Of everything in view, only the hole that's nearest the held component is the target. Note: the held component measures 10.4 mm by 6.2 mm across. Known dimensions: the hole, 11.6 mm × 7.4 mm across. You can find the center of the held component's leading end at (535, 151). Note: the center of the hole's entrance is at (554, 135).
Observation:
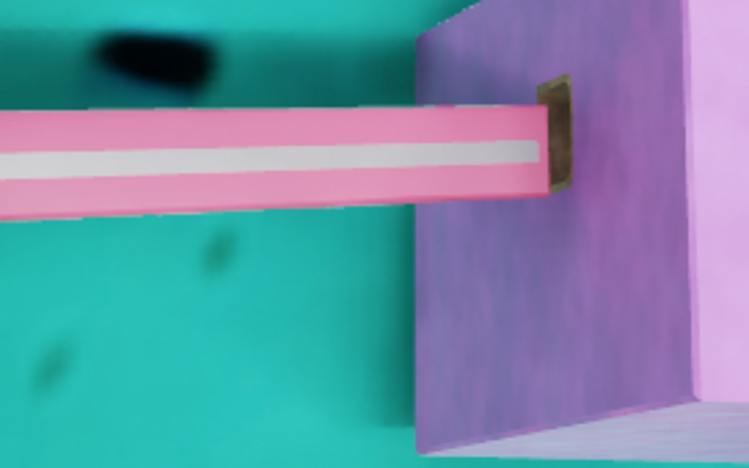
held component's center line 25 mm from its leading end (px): (348, 156)
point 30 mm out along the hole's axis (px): (314, 108)
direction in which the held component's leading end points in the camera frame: [0.75, -0.02, 0.66]
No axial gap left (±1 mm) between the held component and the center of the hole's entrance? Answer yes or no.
no
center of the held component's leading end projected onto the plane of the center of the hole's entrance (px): (572, 155)
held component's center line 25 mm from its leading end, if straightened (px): (330, 129)
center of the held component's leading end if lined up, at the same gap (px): (517, 131)
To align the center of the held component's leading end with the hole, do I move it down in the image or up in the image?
up
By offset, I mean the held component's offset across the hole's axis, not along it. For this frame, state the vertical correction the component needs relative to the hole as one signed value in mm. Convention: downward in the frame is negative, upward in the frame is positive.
+2.1 mm
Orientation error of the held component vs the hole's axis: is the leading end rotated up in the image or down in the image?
up
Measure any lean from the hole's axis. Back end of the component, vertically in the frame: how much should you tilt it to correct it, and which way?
6°, up
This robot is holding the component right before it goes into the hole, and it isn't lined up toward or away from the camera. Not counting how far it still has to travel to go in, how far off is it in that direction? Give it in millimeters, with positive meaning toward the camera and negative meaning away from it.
+4.8 mm
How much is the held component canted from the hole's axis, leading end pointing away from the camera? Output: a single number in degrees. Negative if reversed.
10
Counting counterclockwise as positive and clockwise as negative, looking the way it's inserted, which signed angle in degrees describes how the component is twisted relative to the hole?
-10°
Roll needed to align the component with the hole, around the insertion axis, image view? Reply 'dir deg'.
ccw 10
